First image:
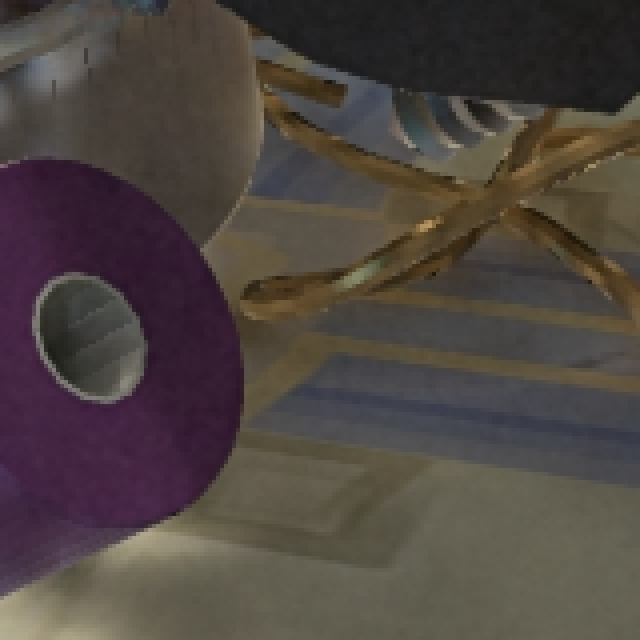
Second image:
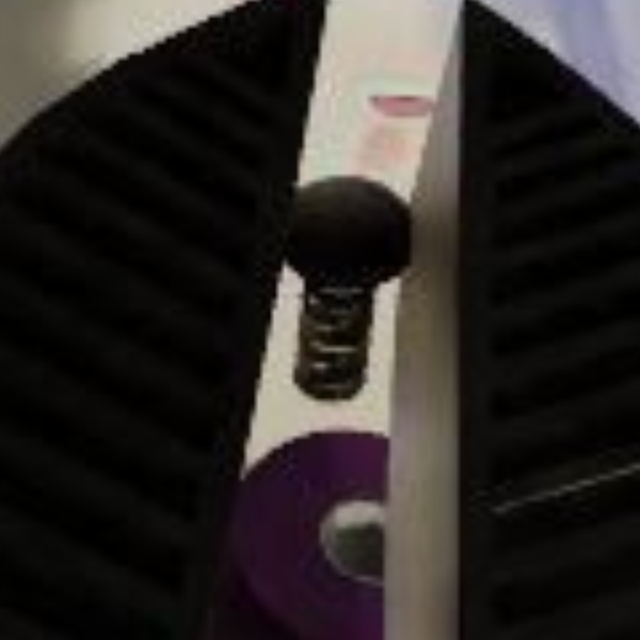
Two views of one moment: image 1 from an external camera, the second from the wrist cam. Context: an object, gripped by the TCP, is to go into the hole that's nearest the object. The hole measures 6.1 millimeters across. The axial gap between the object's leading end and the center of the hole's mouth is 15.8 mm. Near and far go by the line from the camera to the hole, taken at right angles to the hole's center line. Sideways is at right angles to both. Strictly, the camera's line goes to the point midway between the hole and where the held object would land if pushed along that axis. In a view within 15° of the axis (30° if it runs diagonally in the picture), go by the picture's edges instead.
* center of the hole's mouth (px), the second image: (369, 541)
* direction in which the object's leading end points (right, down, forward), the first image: [-0.62, 0.31, 0.72]
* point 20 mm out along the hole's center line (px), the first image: (366, 180)
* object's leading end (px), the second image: (327, 398)
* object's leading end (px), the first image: (389, 133)

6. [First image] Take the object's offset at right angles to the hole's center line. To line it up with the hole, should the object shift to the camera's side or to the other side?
the camera's side
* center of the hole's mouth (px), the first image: (90, 337)

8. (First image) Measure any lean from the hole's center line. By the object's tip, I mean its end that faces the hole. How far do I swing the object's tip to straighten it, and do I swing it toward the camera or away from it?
11°, away from the camera

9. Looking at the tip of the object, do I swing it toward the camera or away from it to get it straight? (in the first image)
Away

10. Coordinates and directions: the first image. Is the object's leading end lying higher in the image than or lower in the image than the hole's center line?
higher

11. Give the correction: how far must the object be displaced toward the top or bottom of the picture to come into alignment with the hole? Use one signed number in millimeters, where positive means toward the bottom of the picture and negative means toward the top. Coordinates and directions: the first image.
+1 mm
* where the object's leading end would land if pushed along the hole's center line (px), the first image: (175, 258)
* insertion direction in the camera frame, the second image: [-0.33, 0.77, 0.55]
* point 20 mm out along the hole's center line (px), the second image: (458, 341)
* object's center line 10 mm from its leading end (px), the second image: (340, 282)
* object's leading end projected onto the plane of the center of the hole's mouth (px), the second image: (261, 556)

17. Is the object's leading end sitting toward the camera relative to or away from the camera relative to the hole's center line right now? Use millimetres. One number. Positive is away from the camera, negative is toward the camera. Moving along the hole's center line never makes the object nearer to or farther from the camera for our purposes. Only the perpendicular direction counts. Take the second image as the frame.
-5

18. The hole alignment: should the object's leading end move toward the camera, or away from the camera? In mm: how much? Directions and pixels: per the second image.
5 mm away
